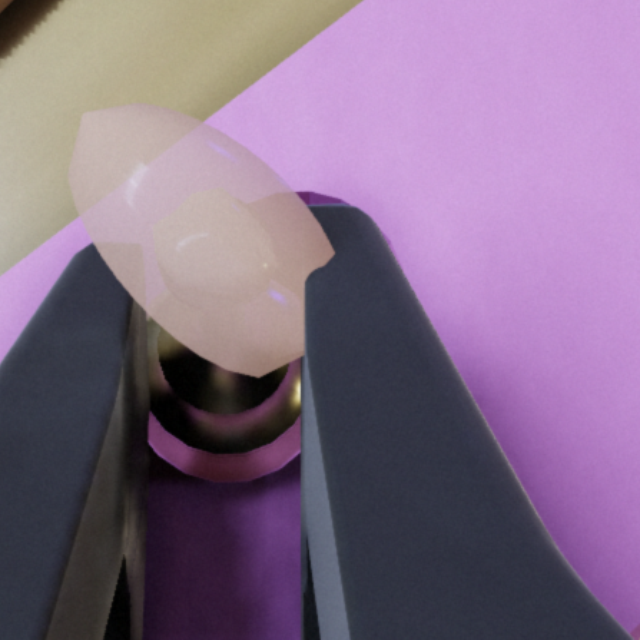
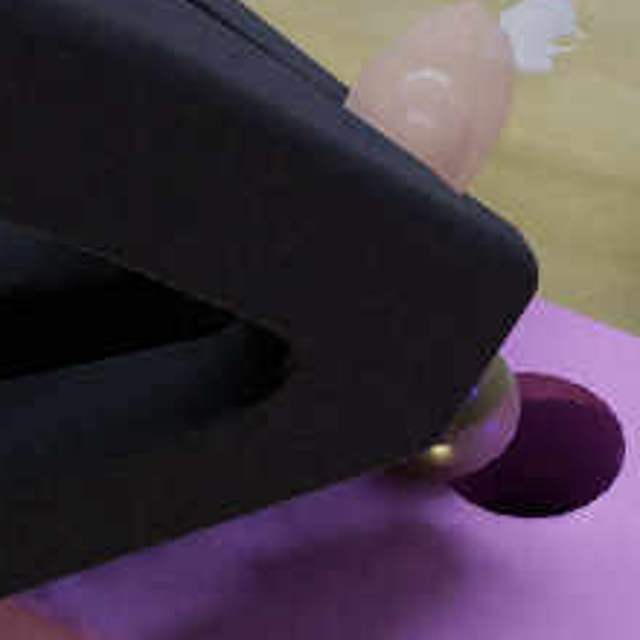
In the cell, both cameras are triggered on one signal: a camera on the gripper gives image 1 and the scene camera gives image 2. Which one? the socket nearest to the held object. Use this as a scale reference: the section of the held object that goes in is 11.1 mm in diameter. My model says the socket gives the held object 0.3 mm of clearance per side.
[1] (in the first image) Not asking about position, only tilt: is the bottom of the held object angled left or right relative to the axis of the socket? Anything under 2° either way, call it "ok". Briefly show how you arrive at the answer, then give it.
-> Bottom at (227, 378)
20 mm back along its center line: (216, 268)
If it were straight, that would be at (216, 259)
The difference has a component of 0.3 px right
At about 21.22 px/mm, that's 0.3 / 21.22 = 0.0 mm
Its top leans asin(0.0 / 20) = 0° that way
Answer: ok
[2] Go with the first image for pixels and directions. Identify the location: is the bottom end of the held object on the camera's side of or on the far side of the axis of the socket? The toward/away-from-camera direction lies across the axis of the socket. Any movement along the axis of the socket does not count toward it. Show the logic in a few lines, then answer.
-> The first image: bottom at (227, 378), socket at (300, 292)
The second image: bottom at (426, 415), socket at (527, 443)
Let g be the gap along the axis, d the offset away from the first image's camera, and s the offset to the right in the first image
s ≈ -4.3 mm
In the first image it looks -4.7 mm out along the axis: 0.3 g + 0.95 d + 0.05 s = -4.7
In the second image it looks 1.3 mm out along the axis: 0.67 g + 0.35 d - 0.65 s = 1.3
Solving: g = 0.3 mm, d = -4.8 mm
Answer: Camera's side
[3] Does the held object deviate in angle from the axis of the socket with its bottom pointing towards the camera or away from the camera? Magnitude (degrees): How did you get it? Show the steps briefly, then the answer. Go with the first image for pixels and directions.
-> Bottom at (227, 378)
20 mm back along its center line: (216, 268)
If it were straight, that would be at (216, 259)
The difference has a component of 8.1 px towards the camera
At about 20.78 px/mm, that's 8.1 / 20.78 = 0.4 mm
Its top leans asin(0.4 / 20) = 1° that way, so its bottom points away from the camera
Answer: 1° away
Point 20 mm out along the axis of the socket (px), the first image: (301, 162)
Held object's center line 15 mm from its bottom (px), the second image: (424, 235)
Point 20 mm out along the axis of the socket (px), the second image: (543, 195)
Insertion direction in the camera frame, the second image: [-0.03, 0.69, 0.73]
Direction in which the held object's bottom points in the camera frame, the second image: [-0.02, 0.68, 0.73]
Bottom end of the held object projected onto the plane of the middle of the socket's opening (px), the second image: (426, 418)
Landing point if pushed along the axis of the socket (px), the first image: (227, 380)
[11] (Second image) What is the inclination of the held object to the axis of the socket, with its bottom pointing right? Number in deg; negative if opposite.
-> 1
